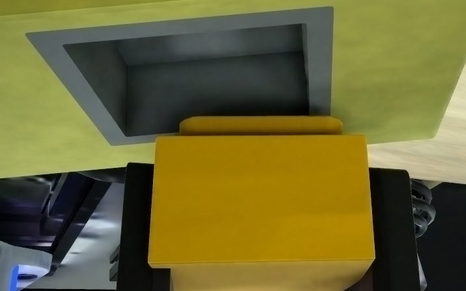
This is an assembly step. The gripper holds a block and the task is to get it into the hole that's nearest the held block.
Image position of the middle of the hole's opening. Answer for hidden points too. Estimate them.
[203, 87]
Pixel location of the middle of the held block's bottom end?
[261, 145]
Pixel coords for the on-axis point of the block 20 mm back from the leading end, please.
[262, 259]
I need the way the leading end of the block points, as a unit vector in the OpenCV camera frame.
[-0.03, -0.91, 0.42]
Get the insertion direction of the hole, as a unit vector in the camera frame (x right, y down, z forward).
[-0.09, -0.91, 0.41]
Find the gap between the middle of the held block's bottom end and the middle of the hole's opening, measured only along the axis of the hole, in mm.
3.6 mm
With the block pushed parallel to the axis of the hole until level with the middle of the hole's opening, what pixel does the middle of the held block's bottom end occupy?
[260, 127]
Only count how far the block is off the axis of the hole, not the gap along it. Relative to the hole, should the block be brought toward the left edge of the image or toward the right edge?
It should be brought toward the left edge.
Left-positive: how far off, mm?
-9.0 mm
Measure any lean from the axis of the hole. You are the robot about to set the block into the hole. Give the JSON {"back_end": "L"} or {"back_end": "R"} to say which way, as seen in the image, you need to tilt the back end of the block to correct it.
{"back_end": "R"}
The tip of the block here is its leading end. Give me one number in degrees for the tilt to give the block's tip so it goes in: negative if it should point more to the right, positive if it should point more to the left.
+3.4°
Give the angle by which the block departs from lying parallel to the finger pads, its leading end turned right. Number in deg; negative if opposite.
-0.3
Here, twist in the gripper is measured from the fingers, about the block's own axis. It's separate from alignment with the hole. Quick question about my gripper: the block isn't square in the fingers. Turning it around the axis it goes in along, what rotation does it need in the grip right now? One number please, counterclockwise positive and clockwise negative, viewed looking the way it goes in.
-6.7°
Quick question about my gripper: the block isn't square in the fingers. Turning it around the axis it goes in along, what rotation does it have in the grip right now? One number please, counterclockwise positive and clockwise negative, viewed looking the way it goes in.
6.7°
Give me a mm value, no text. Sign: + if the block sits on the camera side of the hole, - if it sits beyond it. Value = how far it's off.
-16.5
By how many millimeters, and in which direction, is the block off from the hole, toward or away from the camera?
16.5 mm away from the camera
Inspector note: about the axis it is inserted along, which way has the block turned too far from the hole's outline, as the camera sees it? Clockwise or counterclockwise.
clockwise
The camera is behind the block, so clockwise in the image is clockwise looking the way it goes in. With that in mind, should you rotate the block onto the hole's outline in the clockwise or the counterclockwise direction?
Rotate it in the counterclockwise direction.
